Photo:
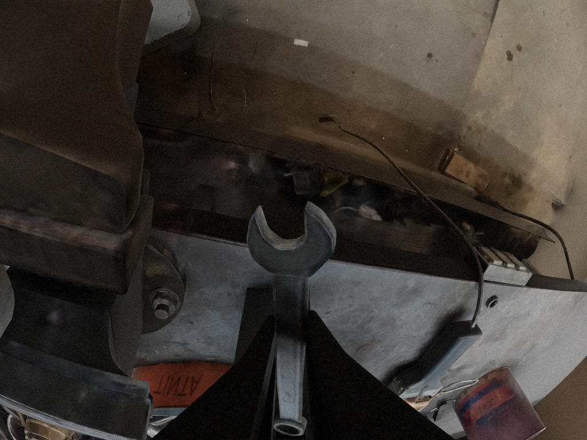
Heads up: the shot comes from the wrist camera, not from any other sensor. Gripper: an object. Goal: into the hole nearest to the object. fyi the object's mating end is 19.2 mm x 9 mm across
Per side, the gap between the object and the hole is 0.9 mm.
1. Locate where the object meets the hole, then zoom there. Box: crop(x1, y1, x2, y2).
crop(240, 340, 340, 440)
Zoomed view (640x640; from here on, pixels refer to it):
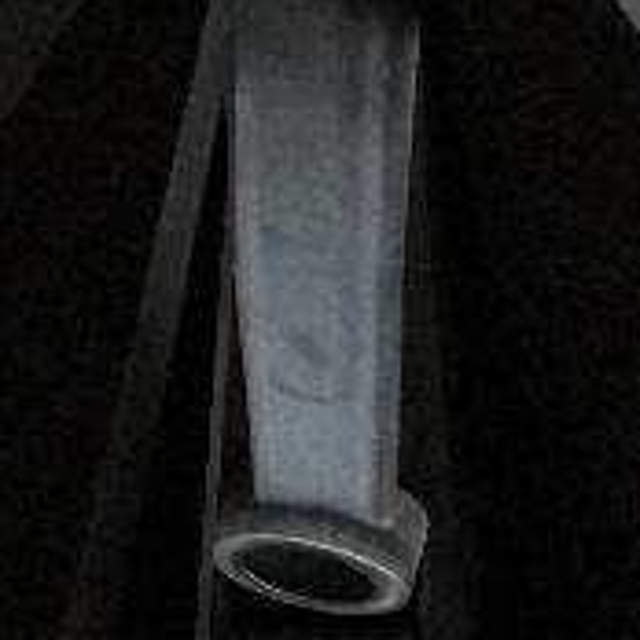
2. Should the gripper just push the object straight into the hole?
No. Roll the object 13° counterclockwise, as seen from its rear end. Then guide it straight in.
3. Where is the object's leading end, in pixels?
[319, 571]
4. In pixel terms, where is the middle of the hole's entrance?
[322, 582]
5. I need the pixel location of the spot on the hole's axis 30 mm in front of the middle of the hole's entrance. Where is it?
[321, 471]
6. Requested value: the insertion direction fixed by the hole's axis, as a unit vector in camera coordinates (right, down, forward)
[-0.01, 0.86, 0.50]
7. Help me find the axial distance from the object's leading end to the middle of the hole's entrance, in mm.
3
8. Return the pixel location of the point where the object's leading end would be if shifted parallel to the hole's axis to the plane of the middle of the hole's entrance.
[319, 583]
